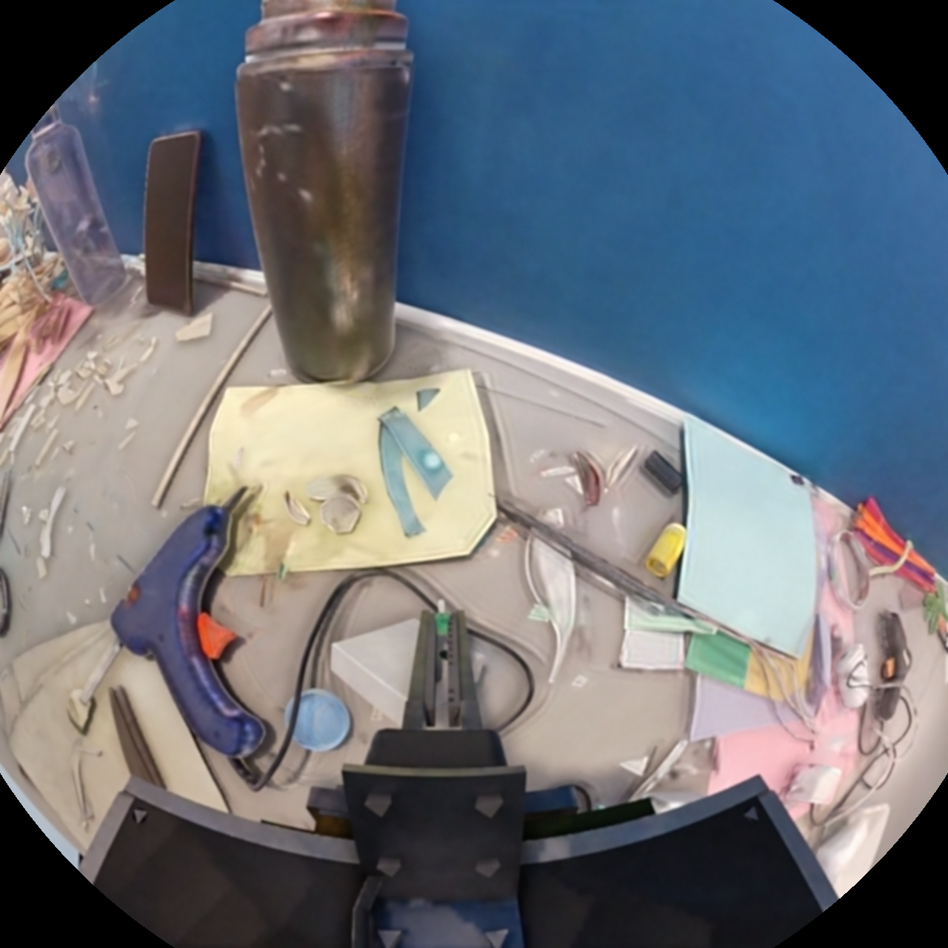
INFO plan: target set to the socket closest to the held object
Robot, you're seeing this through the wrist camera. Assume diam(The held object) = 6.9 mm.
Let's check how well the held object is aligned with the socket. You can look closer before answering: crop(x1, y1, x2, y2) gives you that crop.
crop(390, 600, 500, 710)
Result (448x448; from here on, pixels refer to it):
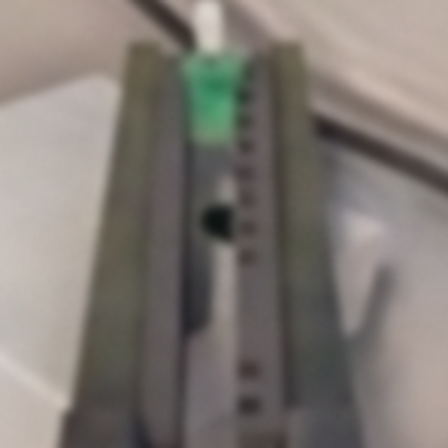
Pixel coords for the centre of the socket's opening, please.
[246, 226]
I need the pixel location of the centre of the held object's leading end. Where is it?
[217, 127]
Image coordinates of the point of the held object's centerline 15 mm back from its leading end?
[208, 16]
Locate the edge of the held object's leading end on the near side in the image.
[214, 147]
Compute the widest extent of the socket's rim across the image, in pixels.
76 px
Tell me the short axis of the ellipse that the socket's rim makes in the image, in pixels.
38 px
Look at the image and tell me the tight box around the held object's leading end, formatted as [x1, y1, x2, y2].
[185, 108, 249, 147]
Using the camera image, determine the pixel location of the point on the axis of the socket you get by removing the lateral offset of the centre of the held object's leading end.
[263, 143]
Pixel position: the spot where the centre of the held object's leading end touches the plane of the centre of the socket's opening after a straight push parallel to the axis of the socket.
[201, 210]
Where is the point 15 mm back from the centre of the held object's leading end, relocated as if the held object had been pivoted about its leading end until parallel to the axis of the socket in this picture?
[241, 5]
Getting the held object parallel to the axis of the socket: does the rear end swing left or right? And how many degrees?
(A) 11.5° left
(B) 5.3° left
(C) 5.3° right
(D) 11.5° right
D
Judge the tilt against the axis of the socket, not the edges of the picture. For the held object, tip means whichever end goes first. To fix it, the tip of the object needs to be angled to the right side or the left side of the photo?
It needs to be angled to the left side.
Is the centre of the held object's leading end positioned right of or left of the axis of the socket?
Left
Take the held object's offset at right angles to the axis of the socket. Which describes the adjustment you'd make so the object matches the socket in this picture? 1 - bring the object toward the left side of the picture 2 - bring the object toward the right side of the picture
2
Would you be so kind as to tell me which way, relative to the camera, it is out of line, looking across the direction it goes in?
Away from the camera
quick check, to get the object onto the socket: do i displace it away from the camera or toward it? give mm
toward the camera, 1.6 mm
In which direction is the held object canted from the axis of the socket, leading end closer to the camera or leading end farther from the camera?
Farther
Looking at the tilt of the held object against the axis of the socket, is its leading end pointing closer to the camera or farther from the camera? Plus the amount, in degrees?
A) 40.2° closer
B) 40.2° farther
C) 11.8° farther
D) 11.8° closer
C
